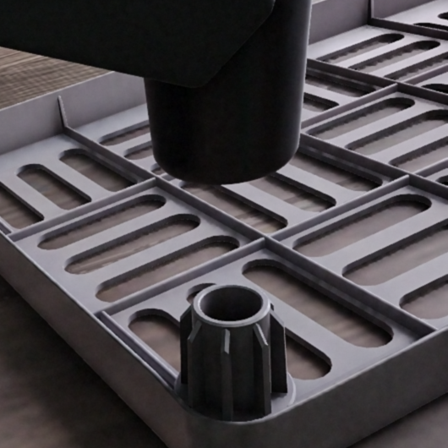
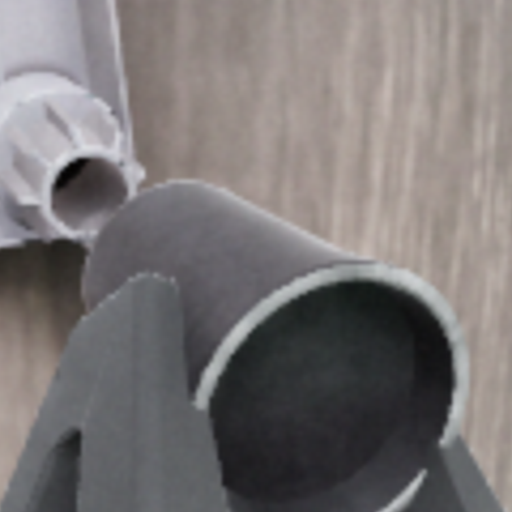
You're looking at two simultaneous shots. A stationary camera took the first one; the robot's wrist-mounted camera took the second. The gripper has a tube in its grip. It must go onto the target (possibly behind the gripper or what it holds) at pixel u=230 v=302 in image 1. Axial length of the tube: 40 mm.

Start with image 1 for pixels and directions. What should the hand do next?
Swing the tube's rear end 3 degrees away from the viewer, pivoting on its leading end. Move the tube 2.7 mm away from the viewer. Then guide it straight on.
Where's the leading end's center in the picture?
[224, 153]
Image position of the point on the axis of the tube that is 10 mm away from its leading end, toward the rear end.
[223, 94]
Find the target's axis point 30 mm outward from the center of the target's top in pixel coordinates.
[228, 155]
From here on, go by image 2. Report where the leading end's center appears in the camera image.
[172, 271]
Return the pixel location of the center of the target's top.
[90, 195]
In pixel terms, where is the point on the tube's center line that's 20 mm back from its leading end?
[242, 333]
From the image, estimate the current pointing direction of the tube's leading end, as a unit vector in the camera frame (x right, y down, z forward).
[-0.41, -0.31, 0.86]
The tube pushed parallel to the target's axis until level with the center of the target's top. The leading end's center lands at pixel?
[104, 206]
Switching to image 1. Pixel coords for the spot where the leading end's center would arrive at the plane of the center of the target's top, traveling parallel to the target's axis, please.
[227, 311]
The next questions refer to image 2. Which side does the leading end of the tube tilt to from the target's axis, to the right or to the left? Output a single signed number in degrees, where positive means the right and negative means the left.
-3
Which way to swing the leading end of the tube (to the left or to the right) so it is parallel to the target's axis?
Right
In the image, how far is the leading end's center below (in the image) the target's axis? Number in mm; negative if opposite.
+1.9
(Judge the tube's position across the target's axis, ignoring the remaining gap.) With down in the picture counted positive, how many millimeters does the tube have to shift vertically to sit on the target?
-1.9 mm
